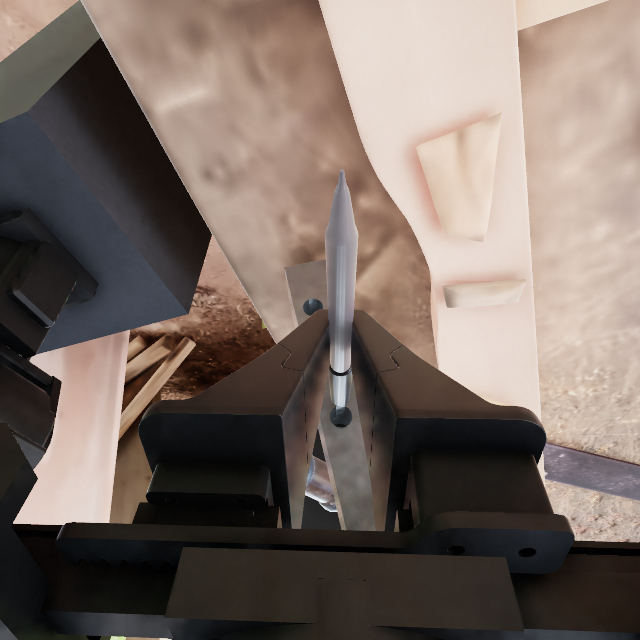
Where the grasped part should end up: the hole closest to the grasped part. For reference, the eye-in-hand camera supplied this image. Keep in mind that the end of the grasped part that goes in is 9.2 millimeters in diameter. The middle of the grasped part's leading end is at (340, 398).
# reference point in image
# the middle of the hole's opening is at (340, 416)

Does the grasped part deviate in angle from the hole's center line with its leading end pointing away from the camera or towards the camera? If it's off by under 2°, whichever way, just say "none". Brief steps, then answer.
Leading end at (340, 398)
50 mm back along its center line: (340, 356)
If it were straight, that would be at (342, 349)
The difference has a component of 7.0 px towards the camera
At about 2.52 px/mm, that's 7.0 / 2.52 = 2.8 mm
Its rear end leans asin(2.8 / 50) = 3° that way, so its leading end points away from the camera
So: Away

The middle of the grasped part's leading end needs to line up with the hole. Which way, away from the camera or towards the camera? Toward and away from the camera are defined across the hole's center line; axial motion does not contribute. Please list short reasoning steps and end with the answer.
Leading end at (340, 398), hole at (340, 416)
Gap along the axis ≈ 8.3 mm
Pushed straight in, it lands at (339, 404)
Its miss has a component of 12.0 px away from the camera
Scale that way ≈ 2.1 px/mm
Offset = 12.0 / 2.1 = 5.7 mm
So: Towards

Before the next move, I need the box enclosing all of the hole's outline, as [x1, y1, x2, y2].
[329, 405, 352, 427]

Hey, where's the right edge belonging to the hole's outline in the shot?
(352, 417)

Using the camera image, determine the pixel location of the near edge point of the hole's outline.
(340, 427)

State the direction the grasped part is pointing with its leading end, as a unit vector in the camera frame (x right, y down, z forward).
[0.03, 0.44, 0.90]

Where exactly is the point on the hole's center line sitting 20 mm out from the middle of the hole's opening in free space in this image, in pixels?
(341, 401)
